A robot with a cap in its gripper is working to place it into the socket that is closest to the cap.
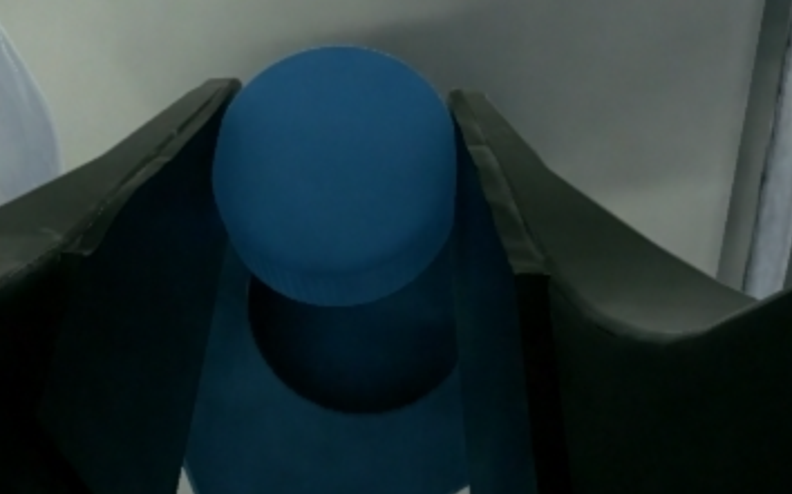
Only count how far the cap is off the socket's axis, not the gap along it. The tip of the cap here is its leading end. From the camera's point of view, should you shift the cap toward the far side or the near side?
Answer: The near side

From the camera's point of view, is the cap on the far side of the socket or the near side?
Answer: The far side

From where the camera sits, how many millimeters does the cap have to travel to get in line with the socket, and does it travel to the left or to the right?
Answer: 6.4 mm, to the right

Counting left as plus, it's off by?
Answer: 6.4 mm

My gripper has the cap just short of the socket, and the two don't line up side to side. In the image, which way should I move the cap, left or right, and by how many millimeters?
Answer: Right, 6.4 mm

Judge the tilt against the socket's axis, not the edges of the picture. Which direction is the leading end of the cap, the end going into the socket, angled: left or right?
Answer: right

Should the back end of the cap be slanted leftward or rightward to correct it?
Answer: It should be slanted rightward.

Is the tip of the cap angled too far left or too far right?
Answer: Too far right
